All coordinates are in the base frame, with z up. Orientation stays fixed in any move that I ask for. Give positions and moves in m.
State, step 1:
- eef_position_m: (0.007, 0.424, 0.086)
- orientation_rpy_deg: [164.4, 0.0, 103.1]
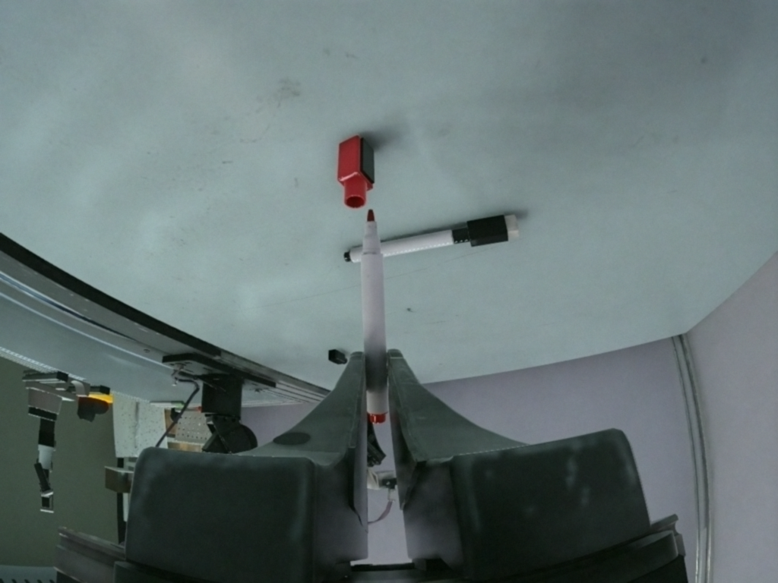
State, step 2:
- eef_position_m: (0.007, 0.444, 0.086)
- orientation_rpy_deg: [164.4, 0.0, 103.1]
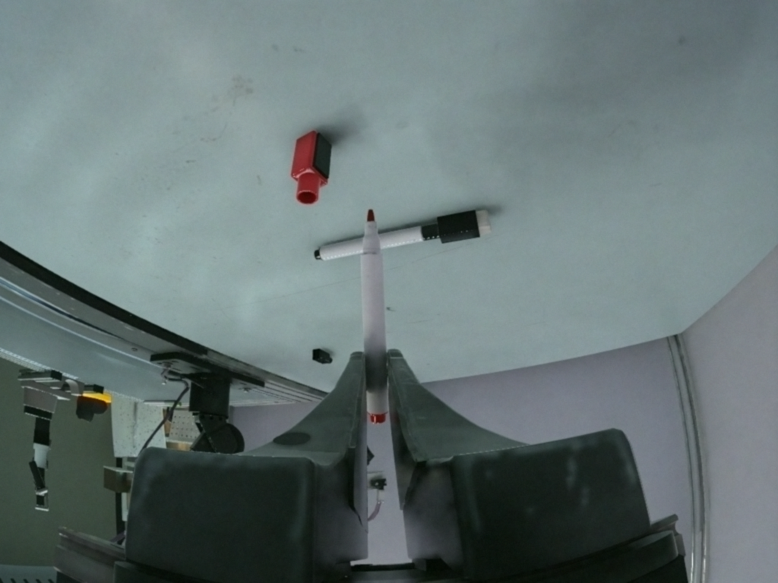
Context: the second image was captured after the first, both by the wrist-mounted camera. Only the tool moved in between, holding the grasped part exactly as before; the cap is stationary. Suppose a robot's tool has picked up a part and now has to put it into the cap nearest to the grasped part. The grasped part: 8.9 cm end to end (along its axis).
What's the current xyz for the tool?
(0.007, 0.444, 0.086)

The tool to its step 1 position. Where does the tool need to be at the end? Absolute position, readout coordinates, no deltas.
(0.007, 0.424, 0.086)

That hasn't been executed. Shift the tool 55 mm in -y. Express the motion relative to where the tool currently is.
(0.000, -0.055, 0.000)
